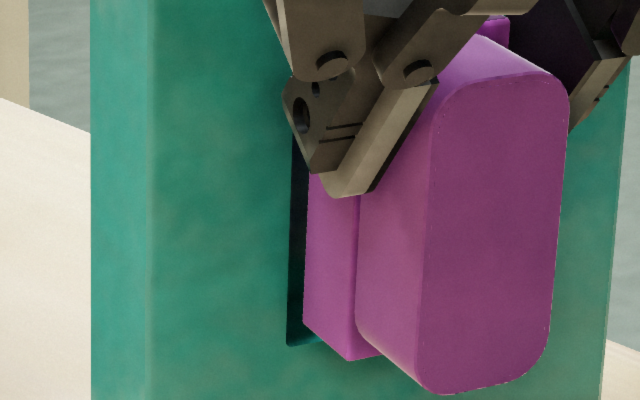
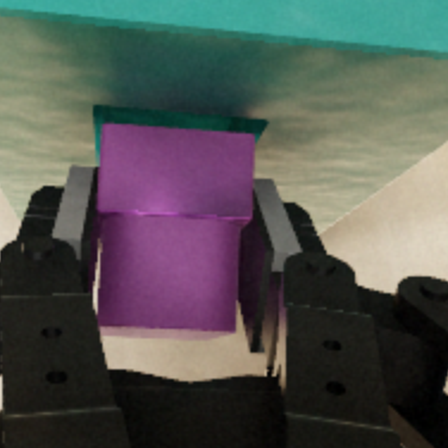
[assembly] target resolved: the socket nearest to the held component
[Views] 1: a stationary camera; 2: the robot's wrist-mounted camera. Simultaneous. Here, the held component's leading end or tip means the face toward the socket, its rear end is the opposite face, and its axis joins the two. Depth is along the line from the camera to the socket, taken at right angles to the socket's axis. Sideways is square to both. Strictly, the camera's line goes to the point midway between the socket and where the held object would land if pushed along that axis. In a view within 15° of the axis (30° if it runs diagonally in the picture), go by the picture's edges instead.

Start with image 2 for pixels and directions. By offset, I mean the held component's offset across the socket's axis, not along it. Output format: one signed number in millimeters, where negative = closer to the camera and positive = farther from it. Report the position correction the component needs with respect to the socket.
3

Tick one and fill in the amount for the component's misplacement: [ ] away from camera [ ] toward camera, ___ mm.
Toward camera, 3 mm
